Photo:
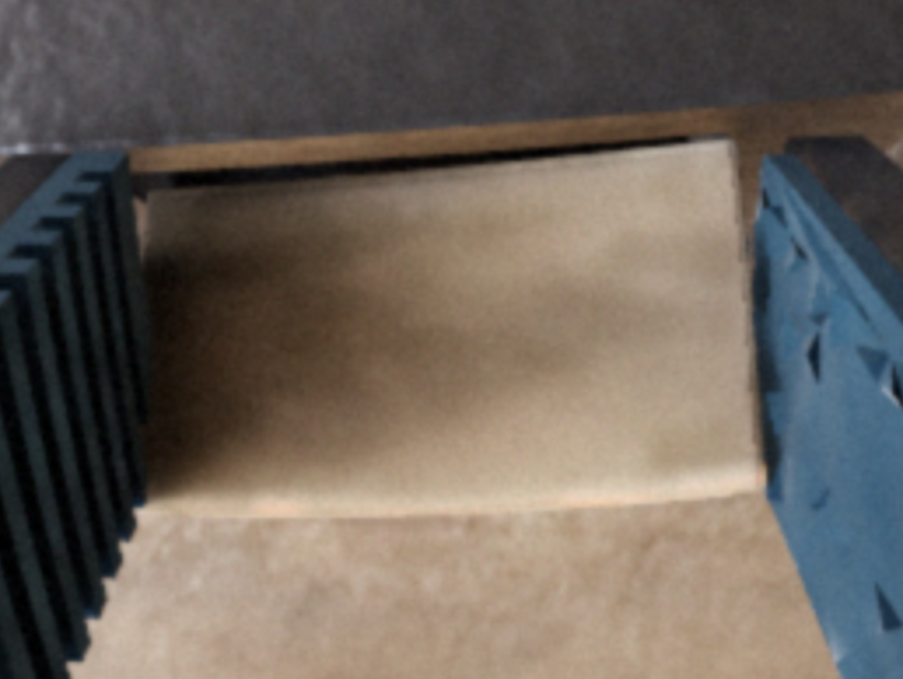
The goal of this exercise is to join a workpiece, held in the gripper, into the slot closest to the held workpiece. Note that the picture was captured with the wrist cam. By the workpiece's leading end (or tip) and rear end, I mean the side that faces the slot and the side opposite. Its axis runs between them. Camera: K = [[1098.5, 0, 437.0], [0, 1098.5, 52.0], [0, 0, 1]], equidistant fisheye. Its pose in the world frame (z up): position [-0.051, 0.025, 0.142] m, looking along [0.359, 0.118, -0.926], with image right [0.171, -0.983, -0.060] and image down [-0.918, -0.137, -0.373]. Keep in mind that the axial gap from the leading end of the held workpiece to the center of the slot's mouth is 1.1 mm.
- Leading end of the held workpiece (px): [445, 191]
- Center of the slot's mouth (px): [423, 187]
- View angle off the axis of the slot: 75 degrees
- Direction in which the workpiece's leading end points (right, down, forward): [-0.04, -0.92, 0.39]
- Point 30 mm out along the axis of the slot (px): [442, 570]
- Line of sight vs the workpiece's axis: 74 degrees
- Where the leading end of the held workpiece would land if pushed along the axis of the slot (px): [444, 177]
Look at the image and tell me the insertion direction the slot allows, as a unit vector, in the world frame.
[0.98, 0.22, 0.00]
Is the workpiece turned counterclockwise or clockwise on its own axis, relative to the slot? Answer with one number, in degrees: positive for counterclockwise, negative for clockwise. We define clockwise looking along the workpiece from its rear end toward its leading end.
7
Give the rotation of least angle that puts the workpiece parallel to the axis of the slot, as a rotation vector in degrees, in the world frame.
[0, -1, 1]
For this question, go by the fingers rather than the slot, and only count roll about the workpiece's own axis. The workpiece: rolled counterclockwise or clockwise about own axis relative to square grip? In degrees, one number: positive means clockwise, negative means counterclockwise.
-10
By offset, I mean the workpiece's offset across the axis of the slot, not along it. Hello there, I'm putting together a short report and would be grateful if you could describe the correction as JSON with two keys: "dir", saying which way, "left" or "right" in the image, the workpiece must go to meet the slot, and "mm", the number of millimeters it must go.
{"dir": "left", "mm": 1.7}
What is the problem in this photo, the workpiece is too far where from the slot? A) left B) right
B
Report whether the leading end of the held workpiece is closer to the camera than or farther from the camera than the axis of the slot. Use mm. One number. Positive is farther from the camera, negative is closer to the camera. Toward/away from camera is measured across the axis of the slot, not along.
-2.7
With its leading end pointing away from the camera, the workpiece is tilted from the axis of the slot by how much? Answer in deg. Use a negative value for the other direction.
1
